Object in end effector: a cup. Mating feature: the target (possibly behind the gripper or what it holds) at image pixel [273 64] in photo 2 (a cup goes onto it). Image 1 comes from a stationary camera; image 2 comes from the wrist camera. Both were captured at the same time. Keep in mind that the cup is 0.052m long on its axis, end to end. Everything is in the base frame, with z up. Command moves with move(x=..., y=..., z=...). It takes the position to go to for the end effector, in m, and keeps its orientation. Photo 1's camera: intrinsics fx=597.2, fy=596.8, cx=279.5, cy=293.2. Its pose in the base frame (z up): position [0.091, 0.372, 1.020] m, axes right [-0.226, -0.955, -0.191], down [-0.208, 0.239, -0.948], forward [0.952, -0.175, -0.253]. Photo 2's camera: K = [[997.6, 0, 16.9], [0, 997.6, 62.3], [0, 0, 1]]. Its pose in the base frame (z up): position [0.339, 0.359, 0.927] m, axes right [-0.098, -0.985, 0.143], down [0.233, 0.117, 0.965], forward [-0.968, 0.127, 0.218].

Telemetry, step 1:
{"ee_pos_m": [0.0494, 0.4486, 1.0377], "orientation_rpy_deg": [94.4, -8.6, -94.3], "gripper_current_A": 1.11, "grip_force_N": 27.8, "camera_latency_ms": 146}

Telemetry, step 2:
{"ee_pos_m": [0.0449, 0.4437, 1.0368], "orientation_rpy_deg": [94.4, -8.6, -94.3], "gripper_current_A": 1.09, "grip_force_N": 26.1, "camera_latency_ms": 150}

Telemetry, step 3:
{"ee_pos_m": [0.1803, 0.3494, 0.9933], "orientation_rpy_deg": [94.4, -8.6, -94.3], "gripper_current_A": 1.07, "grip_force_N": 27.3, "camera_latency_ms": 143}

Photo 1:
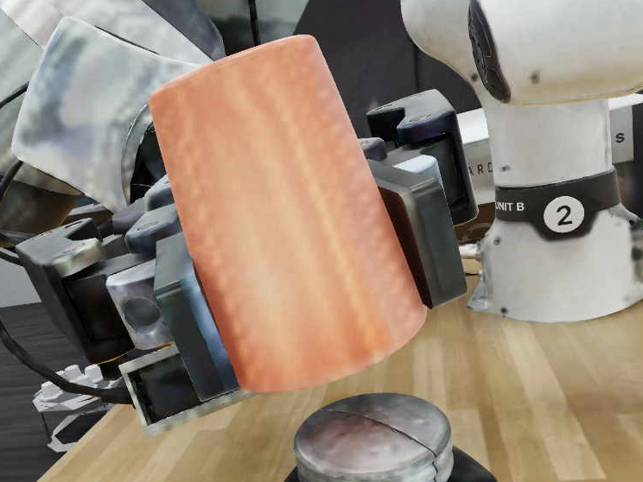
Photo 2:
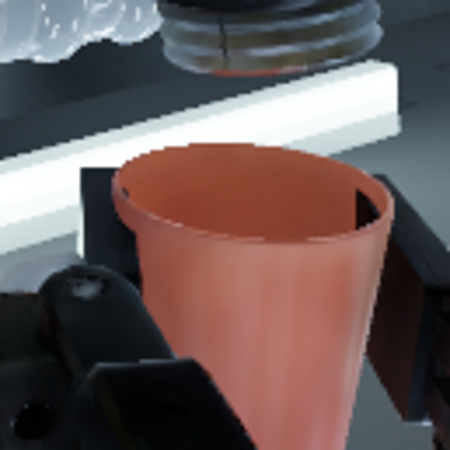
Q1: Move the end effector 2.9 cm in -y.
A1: move(x=0.1803, y=0.3204, z=0.9933)
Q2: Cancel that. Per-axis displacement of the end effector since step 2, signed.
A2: [0.1354, -0.0943, -0.0435]
